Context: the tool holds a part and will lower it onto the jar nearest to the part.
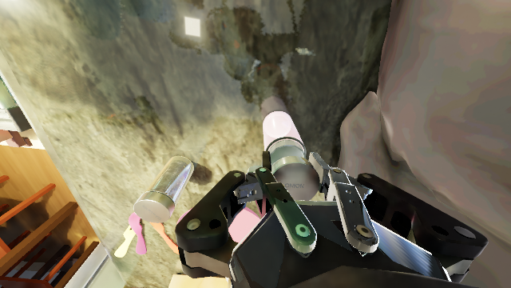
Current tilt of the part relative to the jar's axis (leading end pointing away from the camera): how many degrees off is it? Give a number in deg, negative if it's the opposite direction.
9

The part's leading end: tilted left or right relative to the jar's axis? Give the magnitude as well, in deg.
3° left

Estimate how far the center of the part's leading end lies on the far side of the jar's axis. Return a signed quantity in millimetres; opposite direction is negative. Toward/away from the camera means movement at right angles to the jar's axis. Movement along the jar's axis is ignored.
5

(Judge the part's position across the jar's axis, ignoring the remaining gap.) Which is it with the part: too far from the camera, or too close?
Too far from the camera, 5 mm.

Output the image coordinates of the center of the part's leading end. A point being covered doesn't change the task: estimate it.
(291, 177)

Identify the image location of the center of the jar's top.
(286, 160)

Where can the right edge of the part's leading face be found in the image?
(315, 171)

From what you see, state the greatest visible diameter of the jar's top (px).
38

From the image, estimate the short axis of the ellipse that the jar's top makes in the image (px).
30

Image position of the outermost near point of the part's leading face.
(285, 156)

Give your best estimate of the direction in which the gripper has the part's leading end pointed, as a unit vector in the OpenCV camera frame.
[0.01, -0.35, 0.94]

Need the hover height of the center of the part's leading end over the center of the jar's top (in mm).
19

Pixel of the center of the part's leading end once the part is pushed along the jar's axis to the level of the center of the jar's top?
(288, 164)
